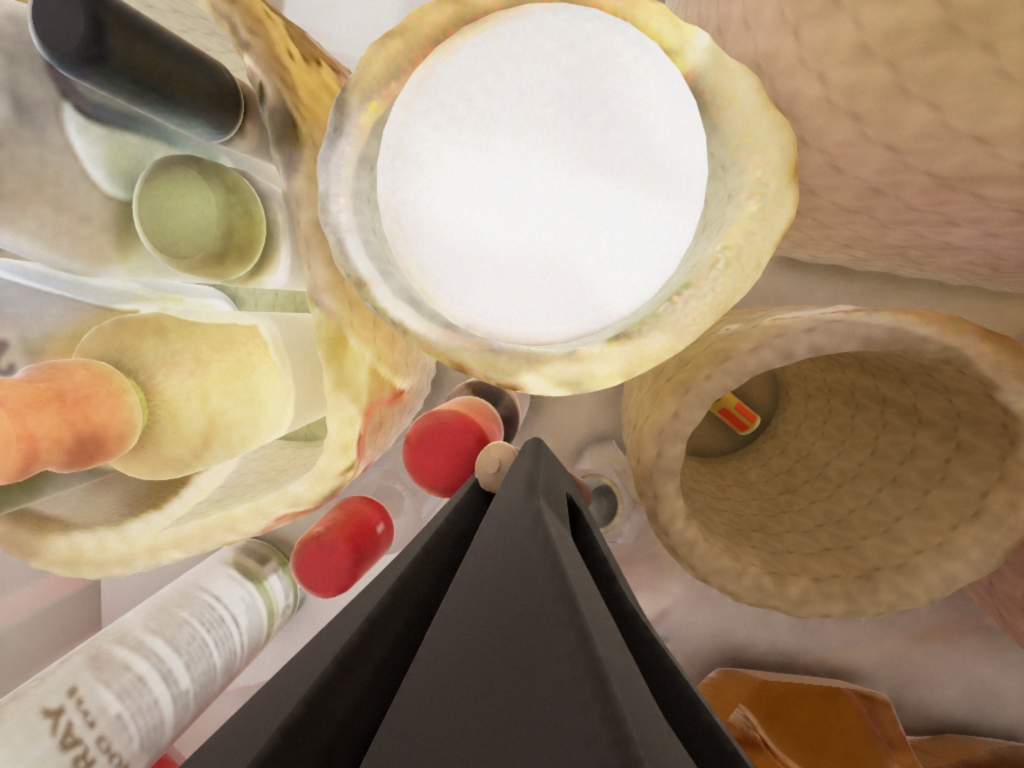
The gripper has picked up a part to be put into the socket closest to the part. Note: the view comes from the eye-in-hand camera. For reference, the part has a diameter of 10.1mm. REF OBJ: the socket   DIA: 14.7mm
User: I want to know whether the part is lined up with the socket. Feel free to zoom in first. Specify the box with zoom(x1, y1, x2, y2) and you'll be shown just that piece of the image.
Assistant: zoom(530, 470, 630, 570)
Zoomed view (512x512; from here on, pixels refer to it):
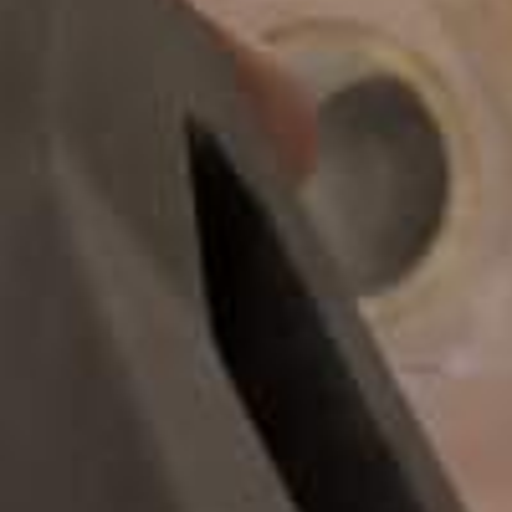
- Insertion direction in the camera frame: [0.50, 0.33, 0.80]
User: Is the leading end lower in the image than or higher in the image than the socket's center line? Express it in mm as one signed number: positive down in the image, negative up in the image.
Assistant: -0.9
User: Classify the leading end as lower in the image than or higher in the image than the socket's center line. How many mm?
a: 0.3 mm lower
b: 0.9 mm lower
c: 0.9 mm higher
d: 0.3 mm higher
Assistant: c
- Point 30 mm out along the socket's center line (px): (123, 119)
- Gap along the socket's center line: 11.7 mm
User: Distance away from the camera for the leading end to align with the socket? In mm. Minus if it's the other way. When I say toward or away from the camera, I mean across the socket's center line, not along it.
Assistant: -1.6
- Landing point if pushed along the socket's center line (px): (305, 150)
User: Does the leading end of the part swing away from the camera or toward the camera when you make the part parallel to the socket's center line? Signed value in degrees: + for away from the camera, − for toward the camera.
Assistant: 1
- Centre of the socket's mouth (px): (327, 171)
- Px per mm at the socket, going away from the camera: 16.2
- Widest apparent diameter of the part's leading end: 187 px
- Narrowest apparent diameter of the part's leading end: 170 px
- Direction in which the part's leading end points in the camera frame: [0.50, 0.37, 0.78]
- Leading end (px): (235, 130)
